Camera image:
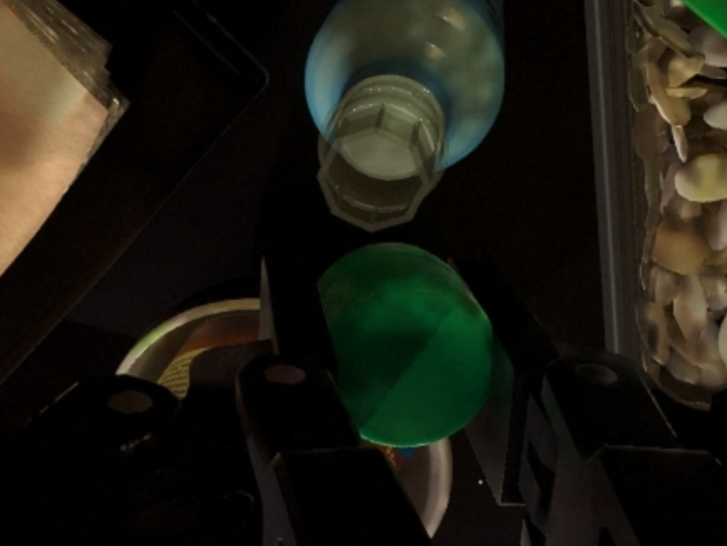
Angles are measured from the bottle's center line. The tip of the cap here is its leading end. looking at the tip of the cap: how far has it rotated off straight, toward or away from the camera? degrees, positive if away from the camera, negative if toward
+11°
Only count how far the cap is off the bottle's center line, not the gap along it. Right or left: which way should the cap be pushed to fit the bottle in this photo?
It should be pushed to the left.
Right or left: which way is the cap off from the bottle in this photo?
It's off to the right.
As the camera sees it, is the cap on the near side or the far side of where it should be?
the far side
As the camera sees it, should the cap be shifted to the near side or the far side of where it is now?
the near side
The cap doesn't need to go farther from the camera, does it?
No, it doesn't.
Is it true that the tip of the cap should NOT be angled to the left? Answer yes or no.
yes
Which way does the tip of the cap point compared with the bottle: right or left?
Left
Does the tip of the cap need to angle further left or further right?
Further right
